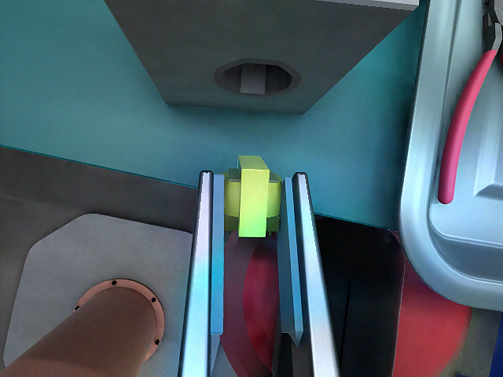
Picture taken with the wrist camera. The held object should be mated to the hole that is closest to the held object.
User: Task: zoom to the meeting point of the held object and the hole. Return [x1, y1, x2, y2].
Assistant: [130, 20, 410, 300]
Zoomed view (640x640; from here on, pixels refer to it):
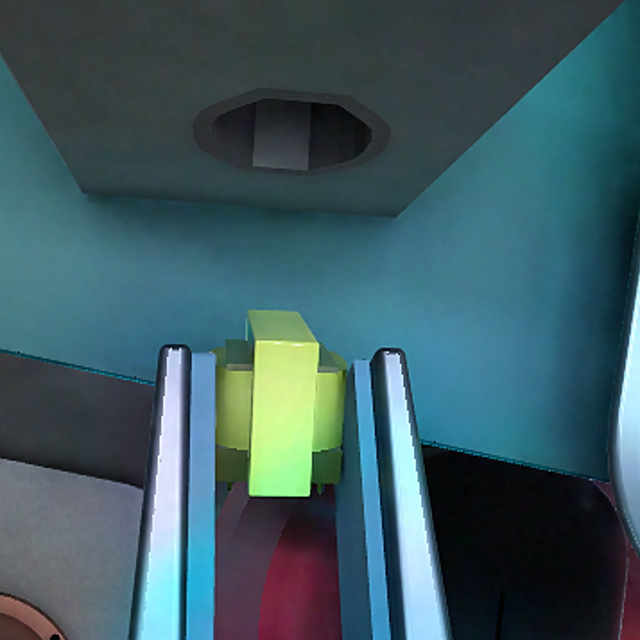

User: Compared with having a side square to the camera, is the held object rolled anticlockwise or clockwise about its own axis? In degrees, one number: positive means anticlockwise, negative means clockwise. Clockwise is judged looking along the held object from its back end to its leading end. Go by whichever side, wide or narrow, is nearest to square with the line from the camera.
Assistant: -5

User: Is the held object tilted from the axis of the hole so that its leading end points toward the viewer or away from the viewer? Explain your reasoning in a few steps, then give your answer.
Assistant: If it were straight, the held object would be seen about 84° from end-on
It's seen about 100° from end-on
Its back end leans 100 - 84 = 16° away from the viewer, so its leading end points toward the viewer
Answer: toward

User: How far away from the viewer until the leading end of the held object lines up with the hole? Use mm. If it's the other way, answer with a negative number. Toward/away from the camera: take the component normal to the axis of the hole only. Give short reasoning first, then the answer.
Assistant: Leading end at (279, 324), hole at (289, 139)
Gap along the axis ≈ 26.5 mm
Pushed straight in, it lands at (290, 133)
Its miss has a component of 5.8 px toward the viewer
Scale that way ≈ 2.38 px/mm
Offset = 5.8 / 2.38 = 2.4 mm
Answer: 2.4

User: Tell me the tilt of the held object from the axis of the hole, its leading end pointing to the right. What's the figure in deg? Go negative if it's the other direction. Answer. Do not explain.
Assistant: 0

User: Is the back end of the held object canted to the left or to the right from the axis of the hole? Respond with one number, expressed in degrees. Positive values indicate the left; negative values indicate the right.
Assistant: 0
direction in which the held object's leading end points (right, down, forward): [0.05, -0.97, -0.24]
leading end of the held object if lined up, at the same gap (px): (279, 325)
